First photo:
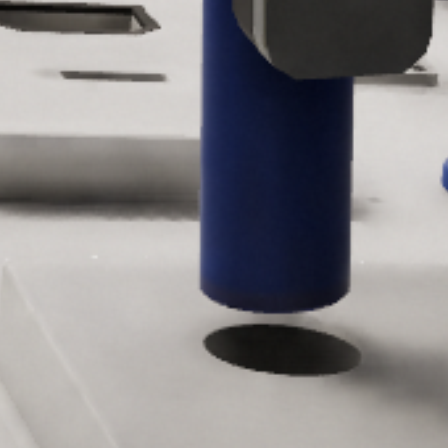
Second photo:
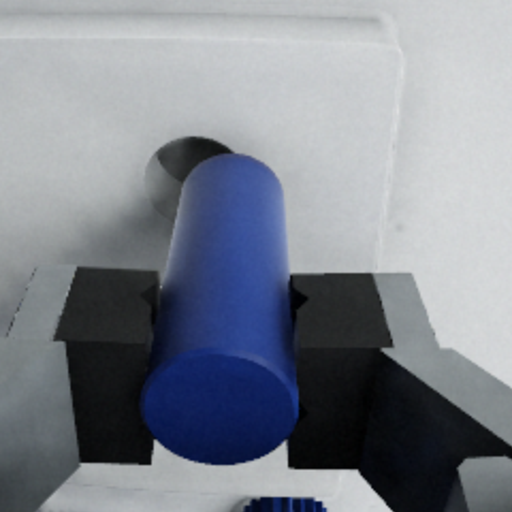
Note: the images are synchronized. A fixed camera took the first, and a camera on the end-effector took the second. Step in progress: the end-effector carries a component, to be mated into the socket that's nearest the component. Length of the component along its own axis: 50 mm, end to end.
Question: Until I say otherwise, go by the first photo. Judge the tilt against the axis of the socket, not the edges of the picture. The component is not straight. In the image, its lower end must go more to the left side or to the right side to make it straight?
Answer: left
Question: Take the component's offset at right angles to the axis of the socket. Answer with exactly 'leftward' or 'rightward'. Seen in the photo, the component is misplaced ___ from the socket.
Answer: leftward
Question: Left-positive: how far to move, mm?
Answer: -2 mm
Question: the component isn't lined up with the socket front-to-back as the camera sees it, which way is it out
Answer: back, away from the camera
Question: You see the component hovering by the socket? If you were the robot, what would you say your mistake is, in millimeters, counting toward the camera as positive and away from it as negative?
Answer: -6 mm
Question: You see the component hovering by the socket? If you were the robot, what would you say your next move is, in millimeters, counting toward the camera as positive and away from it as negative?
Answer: +6 mm
